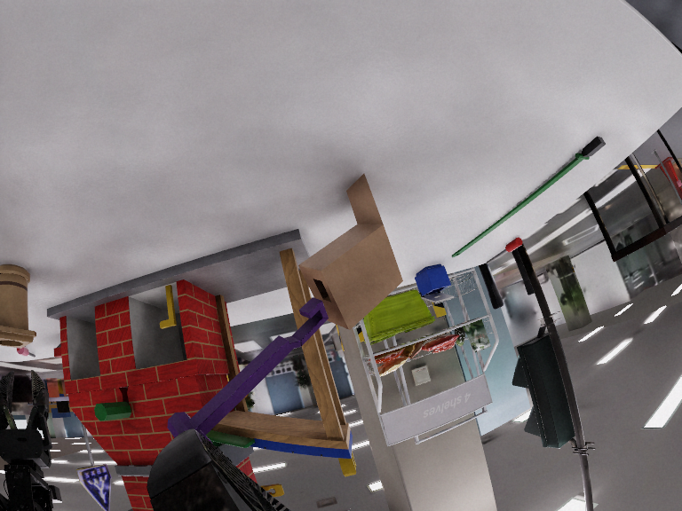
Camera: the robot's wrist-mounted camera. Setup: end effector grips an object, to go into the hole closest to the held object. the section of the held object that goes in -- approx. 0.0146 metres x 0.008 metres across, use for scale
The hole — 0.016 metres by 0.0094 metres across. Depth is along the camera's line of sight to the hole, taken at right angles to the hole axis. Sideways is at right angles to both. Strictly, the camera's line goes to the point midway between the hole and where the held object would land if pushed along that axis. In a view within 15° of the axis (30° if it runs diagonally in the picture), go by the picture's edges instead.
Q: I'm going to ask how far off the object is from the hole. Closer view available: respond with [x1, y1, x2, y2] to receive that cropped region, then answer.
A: [210, 230, 360, 380]
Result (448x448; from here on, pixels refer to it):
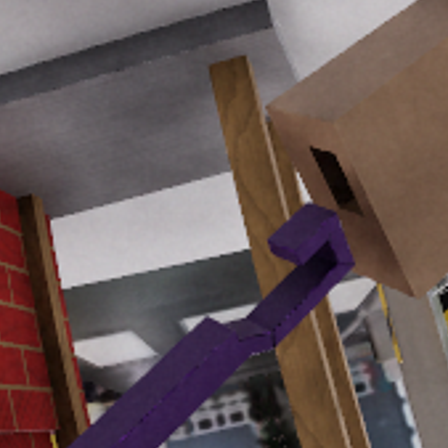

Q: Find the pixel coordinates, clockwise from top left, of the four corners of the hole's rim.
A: (308, 146), (334, 153), (365, 217), (339, 208)

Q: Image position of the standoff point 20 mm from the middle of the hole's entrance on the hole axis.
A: (262, 239)

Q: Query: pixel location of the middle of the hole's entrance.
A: (336, 181)

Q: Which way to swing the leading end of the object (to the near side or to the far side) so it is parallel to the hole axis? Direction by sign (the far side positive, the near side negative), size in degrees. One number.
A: -6

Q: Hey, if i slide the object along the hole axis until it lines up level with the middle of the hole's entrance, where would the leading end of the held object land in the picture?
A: (364, 207)

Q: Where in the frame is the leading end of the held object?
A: (332, 232)

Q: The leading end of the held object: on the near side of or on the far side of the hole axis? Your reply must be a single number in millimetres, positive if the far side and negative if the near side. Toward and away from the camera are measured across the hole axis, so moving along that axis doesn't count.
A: -2.8

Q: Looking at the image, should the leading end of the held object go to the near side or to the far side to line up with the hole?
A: far side

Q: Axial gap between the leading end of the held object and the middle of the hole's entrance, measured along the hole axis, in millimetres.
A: 8.8 mm

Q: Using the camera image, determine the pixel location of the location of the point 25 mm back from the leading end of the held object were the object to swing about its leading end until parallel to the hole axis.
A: (235, 310)

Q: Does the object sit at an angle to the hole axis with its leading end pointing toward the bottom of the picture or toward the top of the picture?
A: up

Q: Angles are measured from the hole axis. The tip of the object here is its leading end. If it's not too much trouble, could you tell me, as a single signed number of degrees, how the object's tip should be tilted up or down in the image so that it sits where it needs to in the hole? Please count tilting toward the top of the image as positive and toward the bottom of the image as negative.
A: -5°

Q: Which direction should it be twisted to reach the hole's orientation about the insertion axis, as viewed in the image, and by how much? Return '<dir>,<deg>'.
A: counterclockwise,11

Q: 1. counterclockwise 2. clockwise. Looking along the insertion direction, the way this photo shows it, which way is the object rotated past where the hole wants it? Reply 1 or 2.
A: 2
